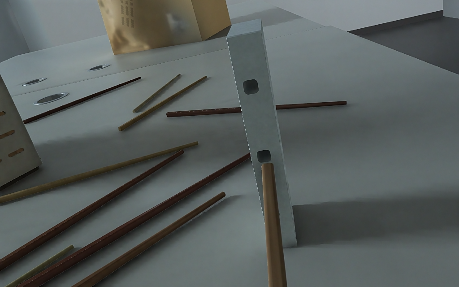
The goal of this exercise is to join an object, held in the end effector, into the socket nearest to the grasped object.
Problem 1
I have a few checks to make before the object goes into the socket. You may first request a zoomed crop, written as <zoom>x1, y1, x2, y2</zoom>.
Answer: <zoom>200, 110, 300, 210</zoom>
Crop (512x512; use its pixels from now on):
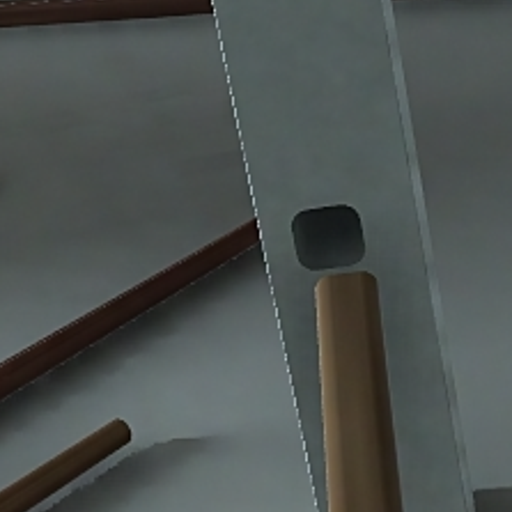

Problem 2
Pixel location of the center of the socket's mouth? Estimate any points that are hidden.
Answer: (328, 237)

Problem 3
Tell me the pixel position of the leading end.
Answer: (348, 295)

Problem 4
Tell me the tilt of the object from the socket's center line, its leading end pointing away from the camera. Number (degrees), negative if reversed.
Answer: -4

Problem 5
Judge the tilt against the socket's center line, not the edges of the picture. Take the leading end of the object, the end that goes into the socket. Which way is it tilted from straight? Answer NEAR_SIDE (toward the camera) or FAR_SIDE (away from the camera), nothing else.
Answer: NEAR_SIDE

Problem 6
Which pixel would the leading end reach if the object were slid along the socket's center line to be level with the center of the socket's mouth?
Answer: (346, 245)

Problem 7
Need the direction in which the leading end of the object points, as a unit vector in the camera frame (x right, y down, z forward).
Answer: [0.04, -0.49, 0.87]

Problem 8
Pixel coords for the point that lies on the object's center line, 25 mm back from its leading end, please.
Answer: (360, 434)

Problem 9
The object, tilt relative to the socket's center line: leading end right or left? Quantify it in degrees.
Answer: Left, 2°

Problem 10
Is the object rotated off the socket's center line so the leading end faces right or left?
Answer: Left

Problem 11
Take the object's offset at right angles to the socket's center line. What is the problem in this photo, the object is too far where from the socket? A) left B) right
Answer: B

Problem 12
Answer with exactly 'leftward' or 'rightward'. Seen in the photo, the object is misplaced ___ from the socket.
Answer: rightward

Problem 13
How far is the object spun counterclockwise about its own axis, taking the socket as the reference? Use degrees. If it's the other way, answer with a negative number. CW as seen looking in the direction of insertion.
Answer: -2

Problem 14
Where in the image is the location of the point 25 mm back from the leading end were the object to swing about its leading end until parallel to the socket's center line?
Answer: (352, 420)

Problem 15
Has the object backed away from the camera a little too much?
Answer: Yes

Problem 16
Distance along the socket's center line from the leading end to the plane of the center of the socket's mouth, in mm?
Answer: 12 mm
